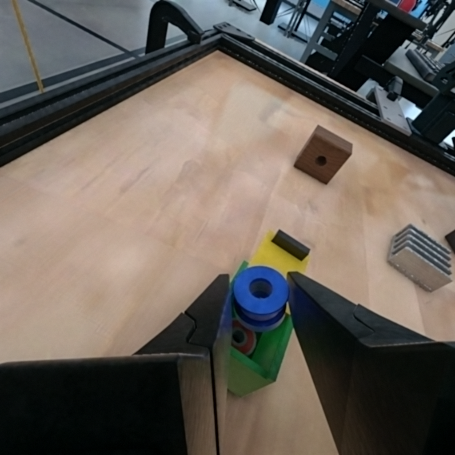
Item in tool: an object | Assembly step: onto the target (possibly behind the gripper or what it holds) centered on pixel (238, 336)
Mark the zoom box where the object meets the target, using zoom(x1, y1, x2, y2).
zoom(160, 260, 300, 400)
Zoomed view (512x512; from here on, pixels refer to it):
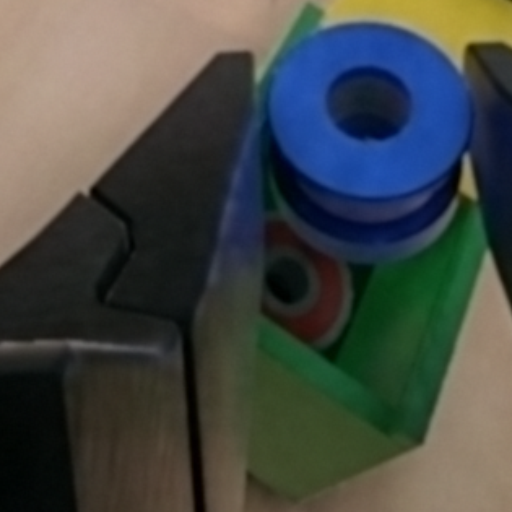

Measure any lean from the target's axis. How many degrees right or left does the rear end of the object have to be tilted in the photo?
23° right.

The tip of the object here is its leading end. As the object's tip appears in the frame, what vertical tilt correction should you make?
Tip tilted up

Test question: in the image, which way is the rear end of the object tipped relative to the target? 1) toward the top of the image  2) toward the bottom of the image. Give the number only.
1

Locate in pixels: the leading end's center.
[364, 172]

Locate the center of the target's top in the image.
[287, 280]

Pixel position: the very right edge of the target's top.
[354, 288]

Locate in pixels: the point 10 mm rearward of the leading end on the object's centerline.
[367, 124]

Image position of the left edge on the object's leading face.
[270, 176]

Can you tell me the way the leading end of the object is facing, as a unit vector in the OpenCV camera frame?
[0.05, 0.69, 0.72]

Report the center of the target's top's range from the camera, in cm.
14.0 cm

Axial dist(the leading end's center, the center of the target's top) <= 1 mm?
No

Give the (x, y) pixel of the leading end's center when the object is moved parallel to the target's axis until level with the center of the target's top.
[258, 274]

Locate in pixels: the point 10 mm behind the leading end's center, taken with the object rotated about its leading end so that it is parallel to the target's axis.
[406, 131]

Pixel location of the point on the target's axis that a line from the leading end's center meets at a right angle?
[398, 180]

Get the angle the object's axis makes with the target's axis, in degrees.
23
